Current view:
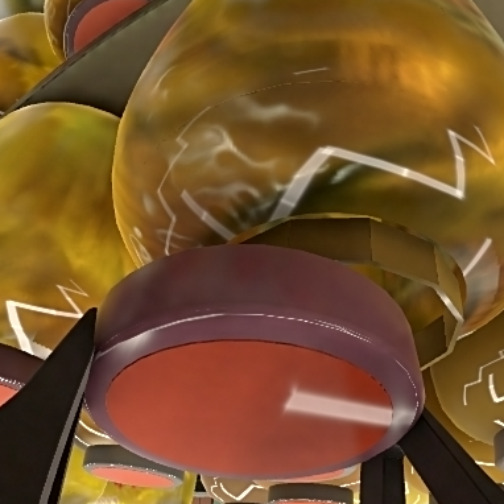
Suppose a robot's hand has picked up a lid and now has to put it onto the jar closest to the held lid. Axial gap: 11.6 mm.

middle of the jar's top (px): (336, 336)
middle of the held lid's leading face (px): (251, 365)
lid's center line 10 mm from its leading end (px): (249, 404)
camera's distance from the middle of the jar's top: 11.5 cm
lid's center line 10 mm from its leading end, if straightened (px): (247, 407)
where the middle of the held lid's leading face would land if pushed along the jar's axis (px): (256, 320)
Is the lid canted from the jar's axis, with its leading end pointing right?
no
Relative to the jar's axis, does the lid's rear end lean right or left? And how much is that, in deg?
right, 3 degrees
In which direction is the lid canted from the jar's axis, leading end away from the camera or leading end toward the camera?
away
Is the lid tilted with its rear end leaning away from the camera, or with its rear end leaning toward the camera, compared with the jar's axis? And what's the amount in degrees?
toward, 8 degrees
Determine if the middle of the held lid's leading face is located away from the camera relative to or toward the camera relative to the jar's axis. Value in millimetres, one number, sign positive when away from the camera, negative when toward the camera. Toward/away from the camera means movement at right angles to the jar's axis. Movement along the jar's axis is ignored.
-5.5
